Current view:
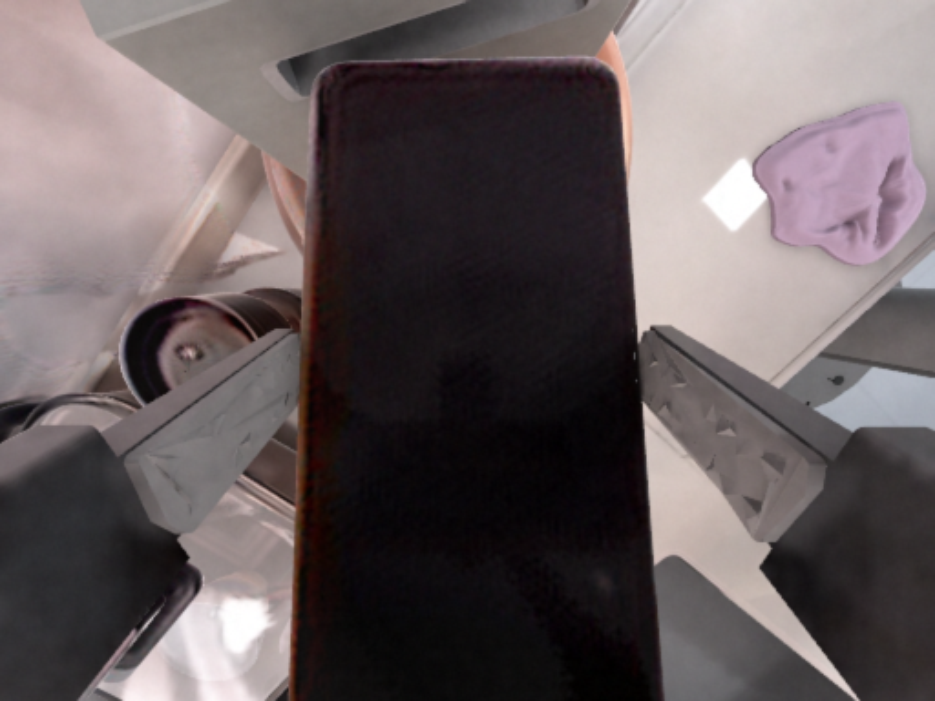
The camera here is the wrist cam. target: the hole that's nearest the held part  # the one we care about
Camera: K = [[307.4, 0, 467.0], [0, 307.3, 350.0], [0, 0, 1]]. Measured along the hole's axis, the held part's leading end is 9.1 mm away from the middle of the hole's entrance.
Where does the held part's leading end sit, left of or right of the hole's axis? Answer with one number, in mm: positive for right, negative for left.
3.3
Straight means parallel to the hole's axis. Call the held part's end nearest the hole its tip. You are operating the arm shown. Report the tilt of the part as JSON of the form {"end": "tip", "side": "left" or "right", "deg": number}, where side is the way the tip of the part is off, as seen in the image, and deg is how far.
{"end": "tip", "side": "right", "deg": 12}
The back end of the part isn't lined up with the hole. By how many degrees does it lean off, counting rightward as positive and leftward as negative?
-12°
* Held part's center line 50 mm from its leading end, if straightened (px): (510, 262)
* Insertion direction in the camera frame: [-0.28, -0.94, -0.22]
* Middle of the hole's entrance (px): (440, 34)
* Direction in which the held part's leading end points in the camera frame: [-0.02, -0.99, 0.10]
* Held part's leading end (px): (463, 71)
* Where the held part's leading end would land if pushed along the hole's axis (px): (453, 31)
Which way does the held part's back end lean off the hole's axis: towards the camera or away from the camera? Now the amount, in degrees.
Towards, 21 degrees
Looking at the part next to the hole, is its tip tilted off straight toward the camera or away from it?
Its tip is tilted off away from the camera.
